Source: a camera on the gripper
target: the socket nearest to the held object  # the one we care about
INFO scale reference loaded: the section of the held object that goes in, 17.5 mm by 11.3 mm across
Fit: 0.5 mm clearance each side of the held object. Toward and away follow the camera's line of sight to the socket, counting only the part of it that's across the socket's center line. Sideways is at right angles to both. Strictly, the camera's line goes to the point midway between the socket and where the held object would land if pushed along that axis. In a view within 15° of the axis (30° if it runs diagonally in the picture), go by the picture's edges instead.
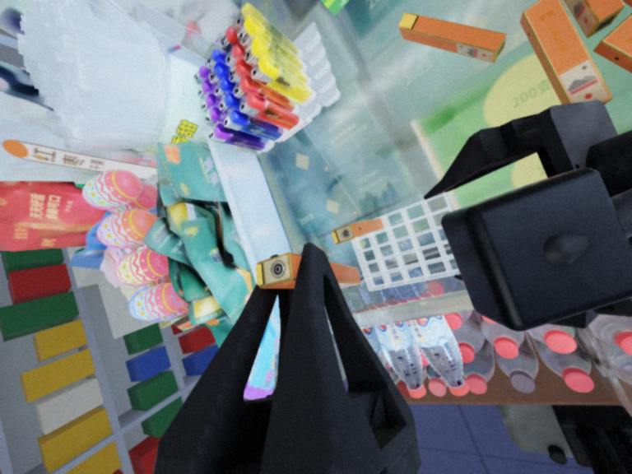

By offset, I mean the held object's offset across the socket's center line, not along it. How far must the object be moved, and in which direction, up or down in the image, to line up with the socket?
2.9 mm up

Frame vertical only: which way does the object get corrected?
Toward the top

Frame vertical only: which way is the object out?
Toward the bottom

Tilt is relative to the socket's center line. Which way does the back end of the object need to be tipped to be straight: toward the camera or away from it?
The back end needs to be tipped away from the camera.

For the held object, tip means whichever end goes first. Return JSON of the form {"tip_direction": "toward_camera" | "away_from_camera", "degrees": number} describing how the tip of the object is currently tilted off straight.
{"tip_direction": "away_from_camera", "degrees": 13}

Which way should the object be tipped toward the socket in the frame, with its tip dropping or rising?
rising

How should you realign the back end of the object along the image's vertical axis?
Tilt it down
